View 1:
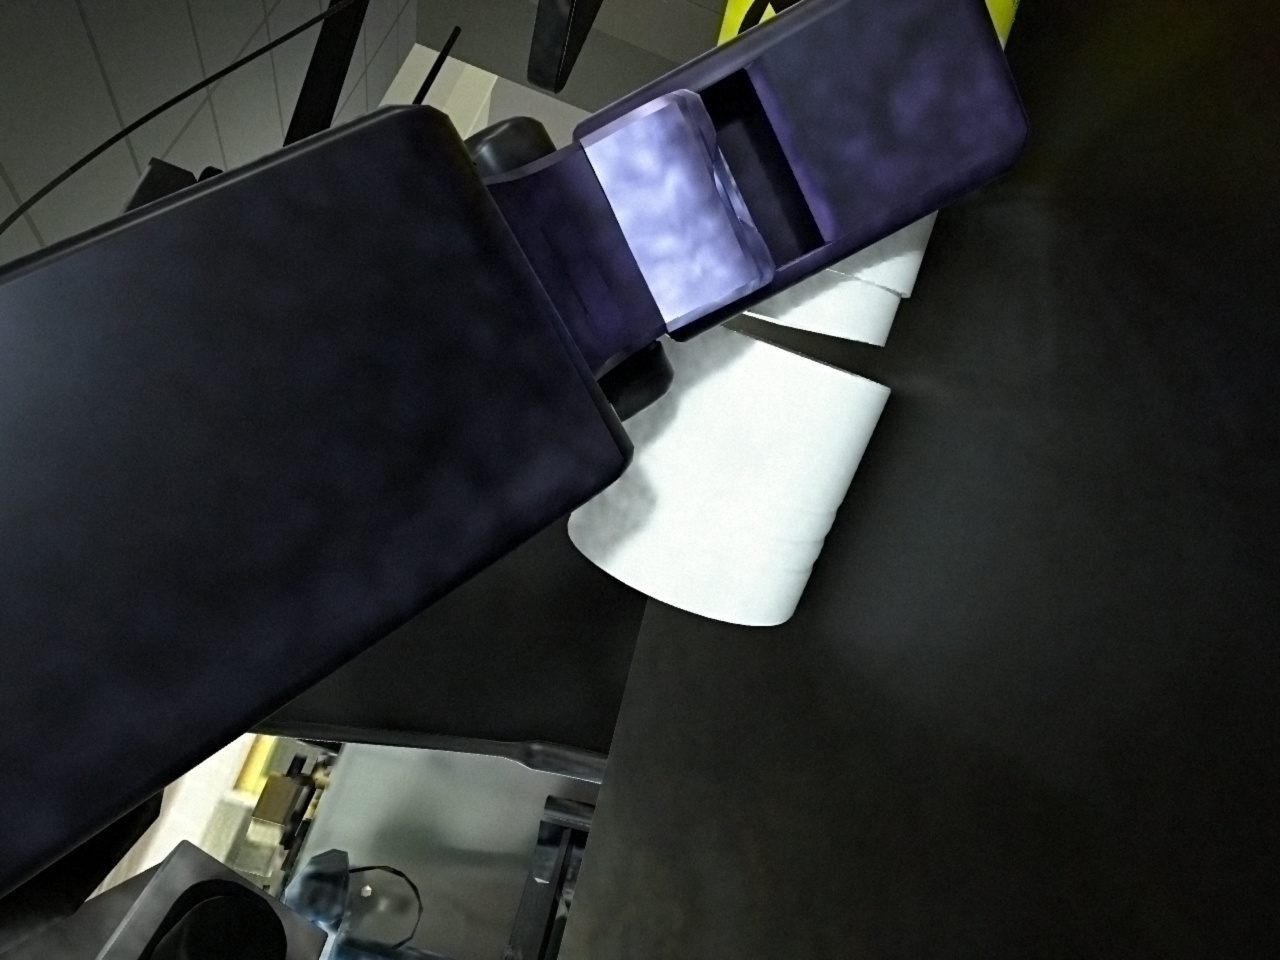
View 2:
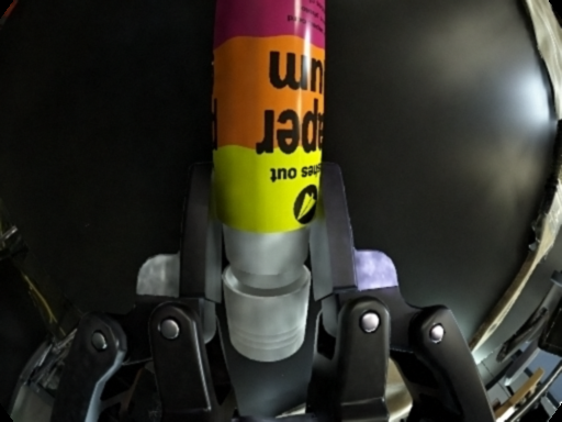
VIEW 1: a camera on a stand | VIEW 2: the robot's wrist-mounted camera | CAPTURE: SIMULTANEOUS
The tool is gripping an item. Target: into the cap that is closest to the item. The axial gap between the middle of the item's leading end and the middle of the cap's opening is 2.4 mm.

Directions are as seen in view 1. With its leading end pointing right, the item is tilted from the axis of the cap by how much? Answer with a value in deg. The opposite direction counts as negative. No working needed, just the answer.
+6.2
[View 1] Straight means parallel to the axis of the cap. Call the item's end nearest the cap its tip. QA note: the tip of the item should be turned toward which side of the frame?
Left
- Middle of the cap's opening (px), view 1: (768, 342)
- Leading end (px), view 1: (779, 324)
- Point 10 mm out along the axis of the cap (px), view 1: (801, 260)
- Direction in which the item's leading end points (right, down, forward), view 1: [-0.24, 0.95, 0.22]
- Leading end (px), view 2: (266, 266)
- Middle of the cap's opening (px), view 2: (266, 272)
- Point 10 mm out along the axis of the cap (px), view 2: (266, 246)
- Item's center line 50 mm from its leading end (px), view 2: (267, 108)
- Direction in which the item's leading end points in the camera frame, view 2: [-0.02, 0.93, 0.37]
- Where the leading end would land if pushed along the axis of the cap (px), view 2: (266, 272)
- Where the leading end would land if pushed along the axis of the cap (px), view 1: (771, 343)
